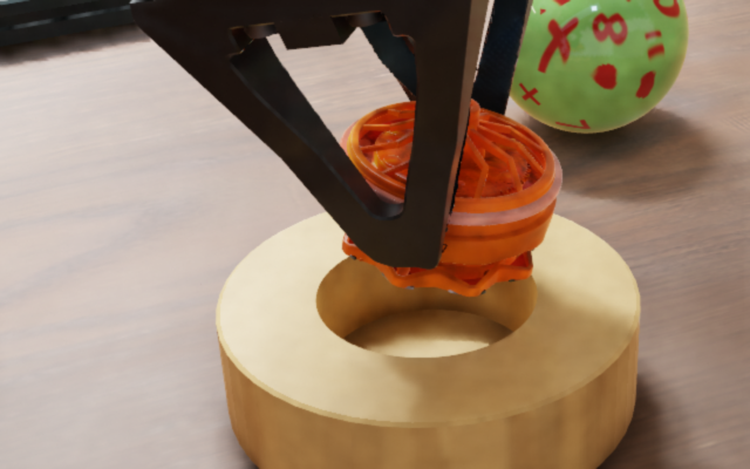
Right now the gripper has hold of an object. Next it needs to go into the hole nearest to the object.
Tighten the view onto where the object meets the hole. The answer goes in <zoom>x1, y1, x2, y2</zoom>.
<zoom>230, 69, 630, 469</zoom>
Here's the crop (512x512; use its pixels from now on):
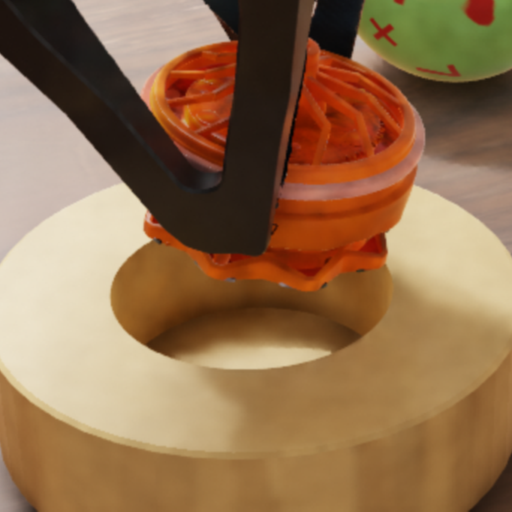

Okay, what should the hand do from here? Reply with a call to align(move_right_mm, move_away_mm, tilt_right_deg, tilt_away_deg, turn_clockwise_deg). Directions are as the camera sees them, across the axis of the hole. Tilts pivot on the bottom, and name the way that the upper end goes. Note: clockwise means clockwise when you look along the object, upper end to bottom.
align(-3.4, -1.8, -10, 3, 0)

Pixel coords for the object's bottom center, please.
(265, 214)

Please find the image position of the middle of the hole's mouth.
(250, 286)

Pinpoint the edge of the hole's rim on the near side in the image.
(253, 369)

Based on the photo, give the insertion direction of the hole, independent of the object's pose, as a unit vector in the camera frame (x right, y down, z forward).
[0.06, 0.86, 0.50]

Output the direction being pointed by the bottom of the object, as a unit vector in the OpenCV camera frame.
[-0.11, 0.83, 0.54]

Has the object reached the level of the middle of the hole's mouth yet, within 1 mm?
no

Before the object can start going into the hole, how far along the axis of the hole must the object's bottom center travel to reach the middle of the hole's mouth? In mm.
15 mm

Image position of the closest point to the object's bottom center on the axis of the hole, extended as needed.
(247, 220)

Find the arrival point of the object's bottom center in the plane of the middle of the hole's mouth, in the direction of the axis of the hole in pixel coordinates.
(268, 280)
